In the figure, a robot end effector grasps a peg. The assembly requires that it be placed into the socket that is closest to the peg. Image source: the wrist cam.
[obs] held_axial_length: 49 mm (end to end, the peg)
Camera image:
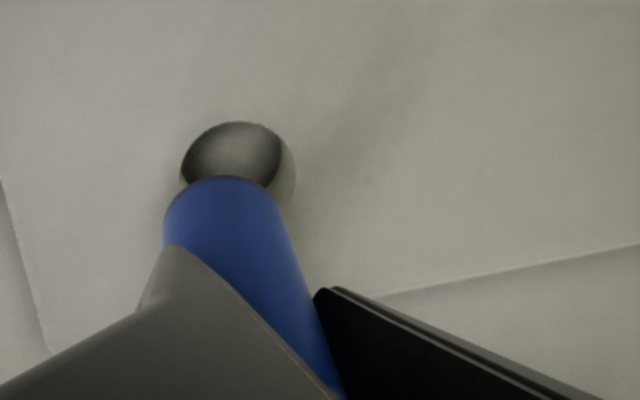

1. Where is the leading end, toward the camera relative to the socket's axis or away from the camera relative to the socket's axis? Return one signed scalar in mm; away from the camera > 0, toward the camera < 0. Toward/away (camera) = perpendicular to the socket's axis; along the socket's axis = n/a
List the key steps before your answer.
Leading end at [223, 229], socket at [238, 178]
Gap along the axis ≈ 10.3 mm
Pushed straight in, it lands at [217, 204]
Its miss has a component of 19.0 px away from the camera
Scale that way ≈ 6.5 px/mm
Offset = 19.0 / 6.5 = 2.9 mm
So: 2.9
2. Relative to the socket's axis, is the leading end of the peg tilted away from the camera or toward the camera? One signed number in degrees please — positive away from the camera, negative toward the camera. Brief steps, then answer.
If it were straight, the peg would be seen about 21° from end-on
It's seen about 26° from end-on
Its back end leans 26 - 21 = 5° away from the camera, so its leading end points toward the camera
So: -5
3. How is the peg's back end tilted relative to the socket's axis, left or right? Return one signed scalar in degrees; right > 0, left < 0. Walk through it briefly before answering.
Leading end at [223, 229]
10 mm back along its center line: [229, 264]
If it were straight, that would be at [230, 258]
The difference has a component of 2.9 px left
At about 8.32 px/mm, that's 2.9 / 8.32 = 0.3 mm
Its back end leans asin(0.3 / 10) = 2° that way, so its leading end points right
So: -2
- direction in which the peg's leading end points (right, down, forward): [-0.19, -0.40, 0.90]
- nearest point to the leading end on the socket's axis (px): [246, 201]
